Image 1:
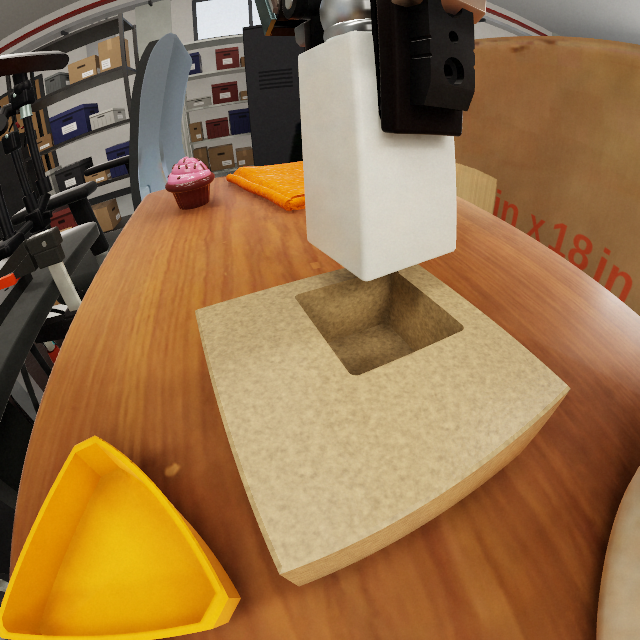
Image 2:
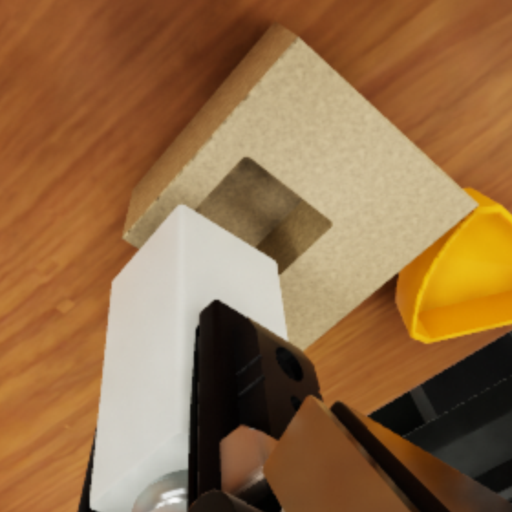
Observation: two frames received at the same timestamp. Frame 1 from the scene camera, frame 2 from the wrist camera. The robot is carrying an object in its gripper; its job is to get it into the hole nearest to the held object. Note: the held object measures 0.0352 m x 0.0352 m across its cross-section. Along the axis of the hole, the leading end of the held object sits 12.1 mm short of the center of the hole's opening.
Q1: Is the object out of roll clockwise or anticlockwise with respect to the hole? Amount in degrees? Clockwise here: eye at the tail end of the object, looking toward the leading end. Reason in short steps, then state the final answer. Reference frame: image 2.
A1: Across its leading end, its midline runs from (143, 242) to (240, 297)
Matched to the hole, that would run from (145, 241) to (238, 298)
So it's rolled about 2° anticlockwise
Final answer: anticlockwise, 2°

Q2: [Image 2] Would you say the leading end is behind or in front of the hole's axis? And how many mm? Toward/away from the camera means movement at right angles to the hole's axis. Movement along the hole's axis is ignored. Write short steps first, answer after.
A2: Image 2: leading end at (193, 271), hole at (250, 232)
Image 1: leading end at (379, 245), hole at (377, 311)
Let g be the gap along the axis, d the offset away from image 2's camera, and s the offset to the right in image 2
s ≈ -18.4 mm
In image 2 it looks 7.4 mm out along the axis: 0.54 g + 0.84 d + 0.1 s = 7.4
In image 1 it looks 20.9 mm out along the axis: 0.8 g + 0.07 d - 0.6 s = 20.9
Solving: g = 12.0 mm, d = 3.3 mm
Final answer: behind, 3.3 mm

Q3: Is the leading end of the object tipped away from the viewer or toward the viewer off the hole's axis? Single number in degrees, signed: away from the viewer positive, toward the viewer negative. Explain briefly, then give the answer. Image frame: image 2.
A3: Leading end at (193, 271)
20 mm back along its center line: (194, 323)
If it were straight, that would be at (194, 319)
The difference has a component of 4.5 px away from the viewer
At about 3.04 px/mm, that's 4.5 / 3.04 = 1.5 mm
Its tail end leans asin(1.5 / 20) = 4° that way, so its leading end points toward the viewer
Final answer: -4

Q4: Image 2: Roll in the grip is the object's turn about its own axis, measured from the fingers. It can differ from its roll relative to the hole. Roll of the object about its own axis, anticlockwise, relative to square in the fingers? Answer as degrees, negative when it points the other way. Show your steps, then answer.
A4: Across its leading end, its midline runs from (143, 242) to (240, 297)
Square in the fingers, that would run from (144, 242) to (239, 298)
So it's rolled about 1° anticlockwise
Final answer: 1

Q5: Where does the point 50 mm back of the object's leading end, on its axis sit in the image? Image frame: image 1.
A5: (371, 82)

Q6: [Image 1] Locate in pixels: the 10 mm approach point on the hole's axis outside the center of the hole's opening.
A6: (379, 281)

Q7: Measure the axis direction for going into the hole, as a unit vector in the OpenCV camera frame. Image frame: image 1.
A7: [0.04, 0.78, 0.63]

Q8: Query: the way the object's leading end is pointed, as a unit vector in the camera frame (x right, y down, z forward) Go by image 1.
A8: [0.10, 0.80, 0.60]

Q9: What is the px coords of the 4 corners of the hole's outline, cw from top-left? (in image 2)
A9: (245, 154), (334, 224), (254, 298), (166, 240)

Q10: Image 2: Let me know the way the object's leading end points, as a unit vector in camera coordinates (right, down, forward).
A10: [-0.03, -0.50, 0.87]

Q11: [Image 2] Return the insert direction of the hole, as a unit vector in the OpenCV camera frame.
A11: [-0.03, -0.43, 0.90]

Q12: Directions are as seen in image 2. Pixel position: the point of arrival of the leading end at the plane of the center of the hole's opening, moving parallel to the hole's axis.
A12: (193, 248)

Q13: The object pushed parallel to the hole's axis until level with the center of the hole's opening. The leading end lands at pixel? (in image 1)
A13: (377, 277)

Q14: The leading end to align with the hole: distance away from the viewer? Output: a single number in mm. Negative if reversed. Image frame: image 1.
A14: -18.7

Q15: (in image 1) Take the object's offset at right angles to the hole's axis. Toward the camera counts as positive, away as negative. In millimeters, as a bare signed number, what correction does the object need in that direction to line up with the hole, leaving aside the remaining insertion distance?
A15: 18.7
